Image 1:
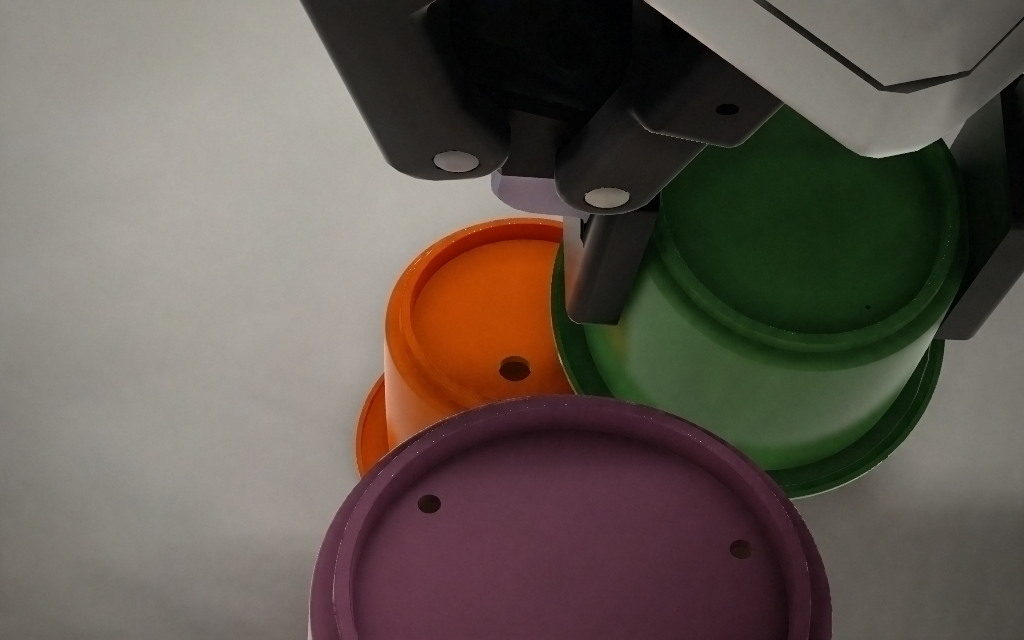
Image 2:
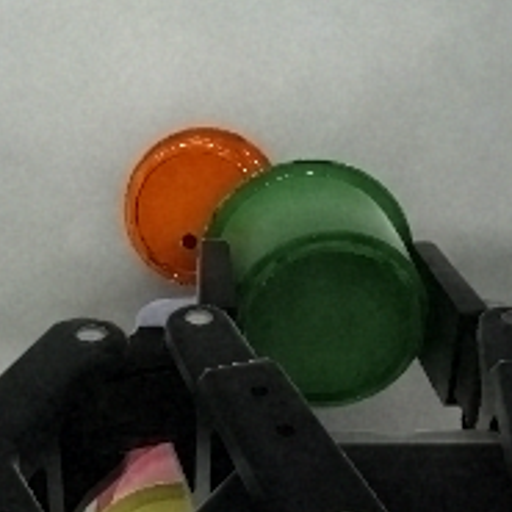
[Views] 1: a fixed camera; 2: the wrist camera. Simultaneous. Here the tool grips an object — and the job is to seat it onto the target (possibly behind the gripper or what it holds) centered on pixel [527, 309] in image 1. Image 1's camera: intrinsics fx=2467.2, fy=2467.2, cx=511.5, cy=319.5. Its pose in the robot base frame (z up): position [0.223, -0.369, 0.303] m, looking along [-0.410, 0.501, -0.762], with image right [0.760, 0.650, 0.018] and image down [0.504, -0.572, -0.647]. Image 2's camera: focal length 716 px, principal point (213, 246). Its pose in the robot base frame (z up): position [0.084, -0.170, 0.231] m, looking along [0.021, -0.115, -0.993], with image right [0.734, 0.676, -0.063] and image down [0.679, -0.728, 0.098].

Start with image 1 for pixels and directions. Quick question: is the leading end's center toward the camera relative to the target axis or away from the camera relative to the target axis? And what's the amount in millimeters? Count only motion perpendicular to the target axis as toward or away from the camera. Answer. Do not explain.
Toward, 7.4 mm
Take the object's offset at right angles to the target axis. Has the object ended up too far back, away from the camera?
No
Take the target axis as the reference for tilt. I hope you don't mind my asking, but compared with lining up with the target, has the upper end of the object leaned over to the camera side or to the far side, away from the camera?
Camera side
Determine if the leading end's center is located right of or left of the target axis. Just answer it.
Right
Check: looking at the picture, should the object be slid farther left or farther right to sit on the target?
Farther left
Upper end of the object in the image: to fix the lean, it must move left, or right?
left
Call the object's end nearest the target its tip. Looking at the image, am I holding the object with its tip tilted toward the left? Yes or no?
Yes
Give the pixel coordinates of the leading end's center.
(746, 315)
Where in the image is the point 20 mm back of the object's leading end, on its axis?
(777, 255)
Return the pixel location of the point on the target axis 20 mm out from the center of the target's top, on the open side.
(530, 215)
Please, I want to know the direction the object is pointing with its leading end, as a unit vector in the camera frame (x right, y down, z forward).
[-0.12, 0.39, 0.91]
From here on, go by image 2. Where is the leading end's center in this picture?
(304, 259)
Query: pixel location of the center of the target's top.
(195, 213)
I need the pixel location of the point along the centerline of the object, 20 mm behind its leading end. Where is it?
(317, 294)
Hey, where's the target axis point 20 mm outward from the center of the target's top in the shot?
(188, 217)
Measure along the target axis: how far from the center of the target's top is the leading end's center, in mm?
11.4 mm
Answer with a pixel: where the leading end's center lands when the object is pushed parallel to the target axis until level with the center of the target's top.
(302, 255)
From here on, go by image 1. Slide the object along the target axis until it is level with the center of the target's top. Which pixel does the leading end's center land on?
(738, 367)
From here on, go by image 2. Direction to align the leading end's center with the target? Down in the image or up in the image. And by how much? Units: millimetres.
Up, 11.4 mm
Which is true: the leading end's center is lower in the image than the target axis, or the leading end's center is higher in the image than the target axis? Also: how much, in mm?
Lower, 11.4 mm
